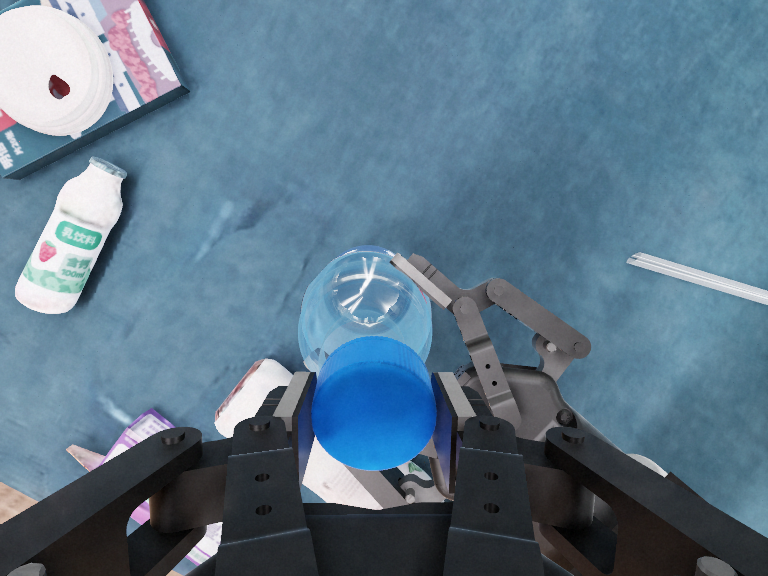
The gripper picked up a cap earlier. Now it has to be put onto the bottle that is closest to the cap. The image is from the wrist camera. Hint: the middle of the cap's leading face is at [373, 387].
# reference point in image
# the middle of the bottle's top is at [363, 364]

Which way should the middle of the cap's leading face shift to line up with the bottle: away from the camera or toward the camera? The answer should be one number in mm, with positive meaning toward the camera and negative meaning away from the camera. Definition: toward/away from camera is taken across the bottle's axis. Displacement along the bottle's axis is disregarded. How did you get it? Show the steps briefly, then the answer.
Leading end at [373, 387], bottle at [363, 364]
Gap along the axis ≈ 6.7 mm
Pushed straight on, it lands at [373, 380]
Its miss has a component of 16.5 px away from the camera
Scale that way ≈ 2.57 px/mm
Offset = 16.5 / 2.57 = 6.4 mm
Answer: 6.4

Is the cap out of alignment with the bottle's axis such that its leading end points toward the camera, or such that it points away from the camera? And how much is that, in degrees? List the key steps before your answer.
Leading end at [373, 387]
20 mm back along its center line: [374, 419]
If it were straight, that would be at [374, 411]
The difference has a component of 8.3 px away from the camera
At about 2.99 px/mm, that's 8.3 / 2.99 = 2.8 mm
Its tail end leans asin(2.8 / 20) = 8° that way, so its leading end points toward the camera
Answer: 8° toward
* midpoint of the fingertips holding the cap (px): [373, 405]
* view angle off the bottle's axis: 19°
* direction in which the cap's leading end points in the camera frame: [-0.02, -0.29, 0.96]
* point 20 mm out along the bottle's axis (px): [362, 384]
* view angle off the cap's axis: 30°
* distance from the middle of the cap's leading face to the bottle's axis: 7.5 mm
